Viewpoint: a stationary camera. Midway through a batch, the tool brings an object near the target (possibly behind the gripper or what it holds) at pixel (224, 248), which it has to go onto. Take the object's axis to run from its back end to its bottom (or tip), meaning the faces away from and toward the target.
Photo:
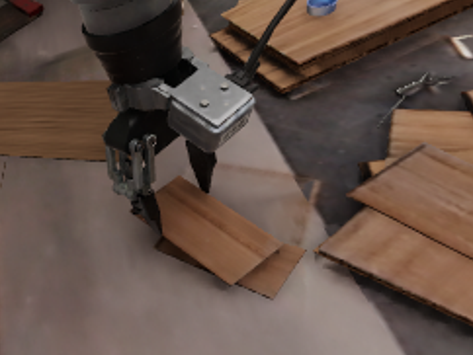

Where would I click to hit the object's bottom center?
(203, 227)
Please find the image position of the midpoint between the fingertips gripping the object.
(183, 215)
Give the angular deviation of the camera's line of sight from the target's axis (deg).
38 degrees
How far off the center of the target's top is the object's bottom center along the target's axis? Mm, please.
Hard to tell at this size: about 0 to 41 mm. A closer look would settle it.
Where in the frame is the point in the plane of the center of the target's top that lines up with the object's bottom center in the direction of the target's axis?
(203, 240)
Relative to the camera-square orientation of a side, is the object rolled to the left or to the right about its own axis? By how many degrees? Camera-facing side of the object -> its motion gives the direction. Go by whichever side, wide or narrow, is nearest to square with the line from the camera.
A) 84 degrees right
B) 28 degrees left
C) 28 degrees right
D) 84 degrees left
B
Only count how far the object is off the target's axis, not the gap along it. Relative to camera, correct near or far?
Near
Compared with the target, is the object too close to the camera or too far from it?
Too far
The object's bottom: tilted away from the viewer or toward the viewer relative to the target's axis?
Away
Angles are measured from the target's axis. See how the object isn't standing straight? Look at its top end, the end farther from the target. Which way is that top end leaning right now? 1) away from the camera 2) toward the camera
2
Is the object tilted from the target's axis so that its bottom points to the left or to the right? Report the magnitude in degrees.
Left, 9 degrees
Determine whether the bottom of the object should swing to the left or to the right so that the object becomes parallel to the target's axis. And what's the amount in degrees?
Right, 9 degrees
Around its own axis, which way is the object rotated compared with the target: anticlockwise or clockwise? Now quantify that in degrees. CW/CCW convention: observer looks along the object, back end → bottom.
Clockwise, 9 degrees
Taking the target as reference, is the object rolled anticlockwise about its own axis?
No
